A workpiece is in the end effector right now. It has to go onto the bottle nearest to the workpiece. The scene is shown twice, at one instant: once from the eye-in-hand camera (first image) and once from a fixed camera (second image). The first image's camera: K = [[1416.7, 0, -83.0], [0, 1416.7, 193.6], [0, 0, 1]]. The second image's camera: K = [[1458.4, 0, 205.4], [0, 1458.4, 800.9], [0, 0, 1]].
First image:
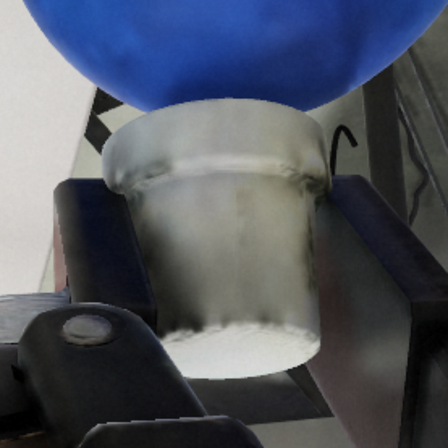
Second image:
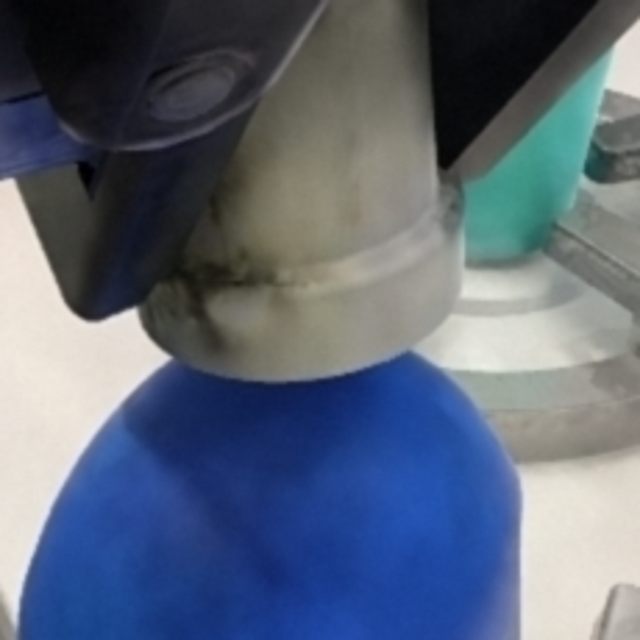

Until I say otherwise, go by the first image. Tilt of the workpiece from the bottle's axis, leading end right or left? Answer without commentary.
Left

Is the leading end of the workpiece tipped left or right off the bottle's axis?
Left

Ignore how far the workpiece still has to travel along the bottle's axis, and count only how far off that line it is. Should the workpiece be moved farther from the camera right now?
No

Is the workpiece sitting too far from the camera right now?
Yes

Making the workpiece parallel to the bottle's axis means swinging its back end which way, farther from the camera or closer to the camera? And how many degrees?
5.1° closer

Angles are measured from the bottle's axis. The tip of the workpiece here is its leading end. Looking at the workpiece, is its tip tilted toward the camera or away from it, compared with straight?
toward
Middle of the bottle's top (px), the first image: [259, 94]
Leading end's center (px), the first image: [211, 147]
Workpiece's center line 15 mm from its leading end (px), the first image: [222, 269]
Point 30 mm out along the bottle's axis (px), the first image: [273, 338]
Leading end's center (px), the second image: [298, 291]
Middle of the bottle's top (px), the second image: [269, 390]
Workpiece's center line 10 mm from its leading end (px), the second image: [289, 166]
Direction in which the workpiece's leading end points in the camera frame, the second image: [0.12, 0.65, 0.75]
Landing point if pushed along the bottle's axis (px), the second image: [297, 343]
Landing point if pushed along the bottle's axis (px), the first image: [210, 113]
